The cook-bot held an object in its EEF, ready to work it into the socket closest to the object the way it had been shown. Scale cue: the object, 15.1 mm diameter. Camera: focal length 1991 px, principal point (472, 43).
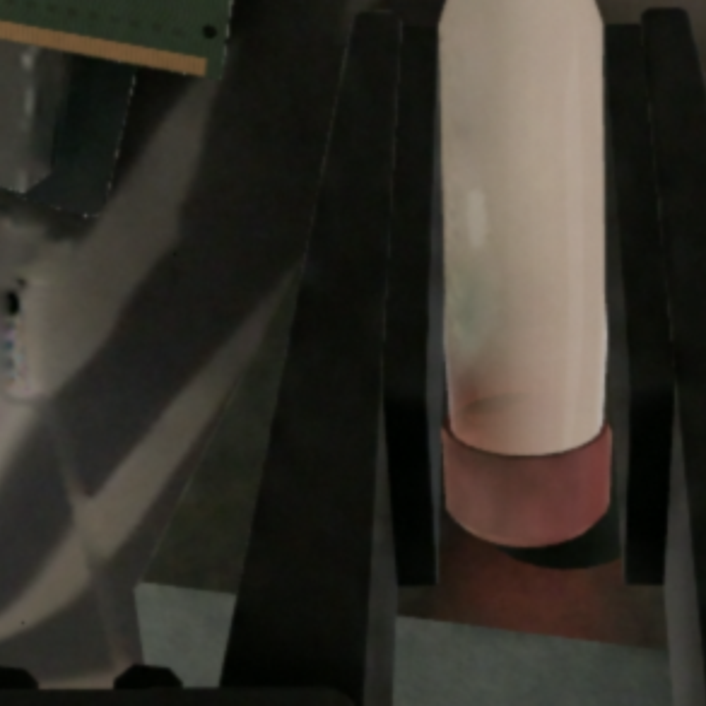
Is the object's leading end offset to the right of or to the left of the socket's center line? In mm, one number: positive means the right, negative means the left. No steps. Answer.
-3.5
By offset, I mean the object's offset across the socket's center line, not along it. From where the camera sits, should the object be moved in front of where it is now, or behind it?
behind
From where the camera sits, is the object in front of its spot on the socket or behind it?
in front
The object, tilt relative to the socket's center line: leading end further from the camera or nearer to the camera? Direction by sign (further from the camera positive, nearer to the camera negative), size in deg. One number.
-15
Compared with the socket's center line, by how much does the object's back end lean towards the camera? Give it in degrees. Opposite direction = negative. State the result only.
-15
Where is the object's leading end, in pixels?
(527, 515)
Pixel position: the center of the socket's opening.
(565, 505)
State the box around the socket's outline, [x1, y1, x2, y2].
[473, 446, 657, 570]
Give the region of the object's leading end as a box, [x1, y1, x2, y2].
[446, 479, 609, 554]
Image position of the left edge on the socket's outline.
(473, 506)
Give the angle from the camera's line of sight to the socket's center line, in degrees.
49
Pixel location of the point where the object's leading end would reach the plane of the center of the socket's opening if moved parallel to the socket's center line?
(528, 546)
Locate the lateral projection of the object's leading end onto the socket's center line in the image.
(564, 475)
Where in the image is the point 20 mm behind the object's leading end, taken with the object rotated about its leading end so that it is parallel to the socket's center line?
(523, 335)
